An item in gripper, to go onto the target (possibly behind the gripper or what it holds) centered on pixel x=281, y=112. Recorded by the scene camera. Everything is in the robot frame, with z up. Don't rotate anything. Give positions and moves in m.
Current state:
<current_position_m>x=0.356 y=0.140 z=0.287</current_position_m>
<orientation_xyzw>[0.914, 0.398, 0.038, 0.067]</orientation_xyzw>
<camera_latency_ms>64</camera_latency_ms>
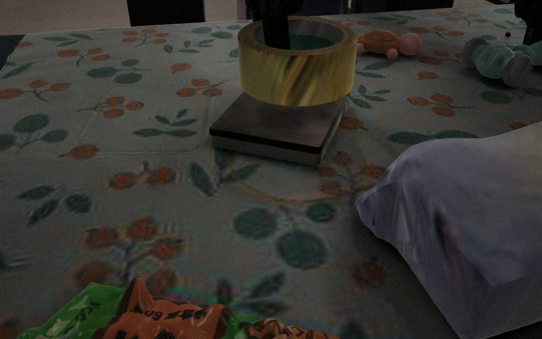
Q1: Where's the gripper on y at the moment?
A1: 0.140
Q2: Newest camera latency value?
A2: 64 ms
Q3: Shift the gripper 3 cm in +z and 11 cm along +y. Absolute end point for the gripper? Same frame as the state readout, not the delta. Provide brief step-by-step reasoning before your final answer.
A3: Now at x=0.356 y=0.140 z=0.287
Move by x=0.000 y=0.110 z=0.030
x: 0.356 + 0.000 = 0.356
y: 0.140 + 0.110 = 0.250
z: 0.287 + 0.030 = 0.317
Answer: x=0.356 y=0.250 z=0.317
